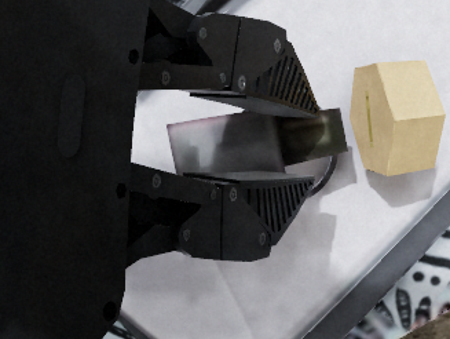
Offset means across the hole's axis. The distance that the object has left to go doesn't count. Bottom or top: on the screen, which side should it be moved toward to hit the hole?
top
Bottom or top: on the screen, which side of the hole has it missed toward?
bottom
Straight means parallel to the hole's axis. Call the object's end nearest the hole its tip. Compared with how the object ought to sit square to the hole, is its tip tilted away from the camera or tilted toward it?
Away from the camera
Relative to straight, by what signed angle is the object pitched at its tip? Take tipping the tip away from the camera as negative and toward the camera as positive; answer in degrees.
-7°
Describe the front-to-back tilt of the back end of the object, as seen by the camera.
Leaning toward the camera
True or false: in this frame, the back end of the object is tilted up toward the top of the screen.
False
